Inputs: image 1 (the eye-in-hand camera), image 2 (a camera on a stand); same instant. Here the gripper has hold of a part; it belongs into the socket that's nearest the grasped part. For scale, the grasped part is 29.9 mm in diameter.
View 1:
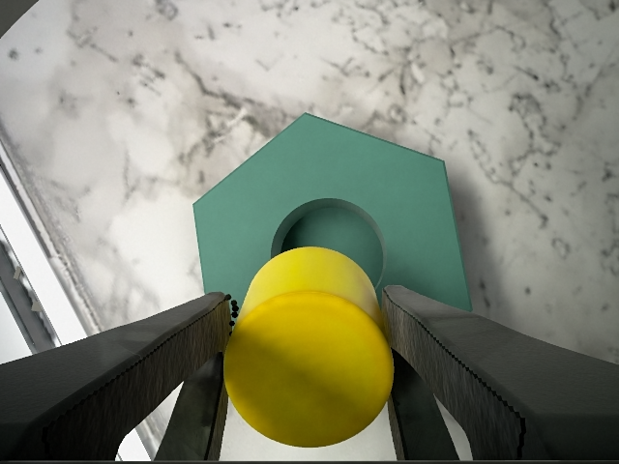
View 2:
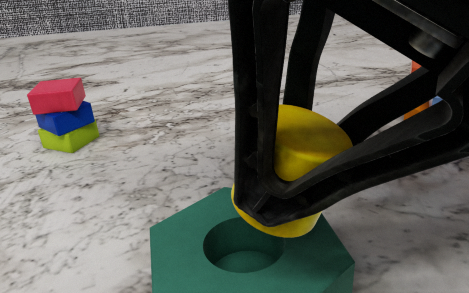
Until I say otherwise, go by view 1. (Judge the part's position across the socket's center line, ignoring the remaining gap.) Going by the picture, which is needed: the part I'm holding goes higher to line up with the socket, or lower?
higher
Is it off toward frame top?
No
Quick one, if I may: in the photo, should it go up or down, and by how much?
Up, 13.5 mm
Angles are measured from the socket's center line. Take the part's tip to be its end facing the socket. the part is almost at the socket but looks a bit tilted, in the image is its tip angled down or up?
its tip is angled up.
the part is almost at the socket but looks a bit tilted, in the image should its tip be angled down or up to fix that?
its tip should be angled down.
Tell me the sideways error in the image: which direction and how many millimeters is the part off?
Left, 2.7 mm
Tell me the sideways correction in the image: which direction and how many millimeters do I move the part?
Right, 2.7 mm
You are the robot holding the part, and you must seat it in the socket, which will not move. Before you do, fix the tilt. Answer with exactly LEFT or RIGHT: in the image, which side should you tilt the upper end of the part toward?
LEFT
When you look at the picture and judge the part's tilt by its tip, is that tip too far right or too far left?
The tip is too far left.
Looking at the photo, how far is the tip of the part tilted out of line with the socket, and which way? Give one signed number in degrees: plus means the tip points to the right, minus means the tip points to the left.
-3°
